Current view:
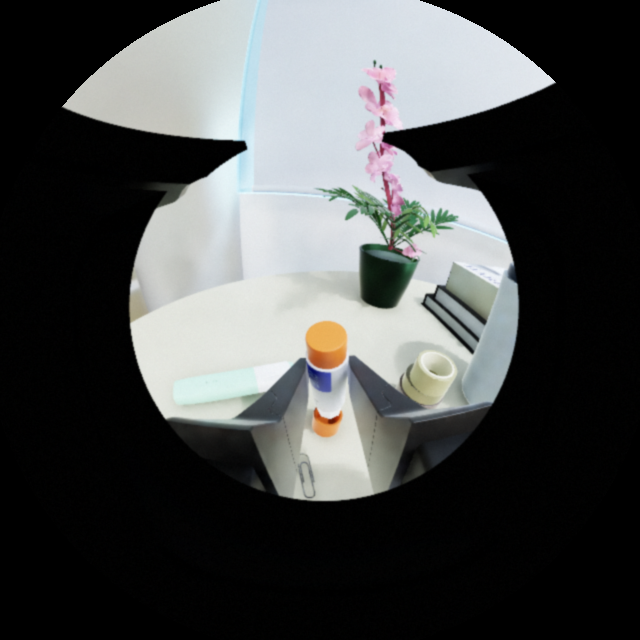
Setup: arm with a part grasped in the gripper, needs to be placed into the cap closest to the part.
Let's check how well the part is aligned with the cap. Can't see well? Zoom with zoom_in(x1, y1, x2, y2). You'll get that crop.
zoom_in(280, 330, 390, 440)
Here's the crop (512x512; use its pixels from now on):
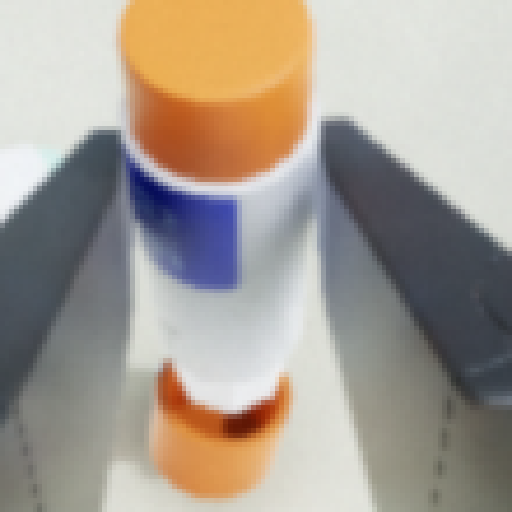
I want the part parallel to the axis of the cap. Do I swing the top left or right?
right
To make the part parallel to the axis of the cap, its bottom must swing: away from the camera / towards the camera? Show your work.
If it were straight, the part would be seen about 35° from end-on
It's seen about 23° from end-on
Its top leans 35 - 23 = 12° towards the camera, so its bottom points away from the camera
Final answer: towards
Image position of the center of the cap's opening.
(224, 390)
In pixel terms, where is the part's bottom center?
(230, 363)
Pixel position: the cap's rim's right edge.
(282, 401)
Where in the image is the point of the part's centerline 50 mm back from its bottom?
(222, 187)
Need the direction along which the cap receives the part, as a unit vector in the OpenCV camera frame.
[-0.09, 0.83, 0.55]
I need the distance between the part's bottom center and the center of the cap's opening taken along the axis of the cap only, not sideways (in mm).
8.0 mm
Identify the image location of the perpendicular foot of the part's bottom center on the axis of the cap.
(230, 361)
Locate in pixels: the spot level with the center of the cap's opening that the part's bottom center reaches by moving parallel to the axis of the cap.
(224, 391)
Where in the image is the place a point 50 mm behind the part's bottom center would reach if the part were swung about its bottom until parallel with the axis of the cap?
(278, 122)
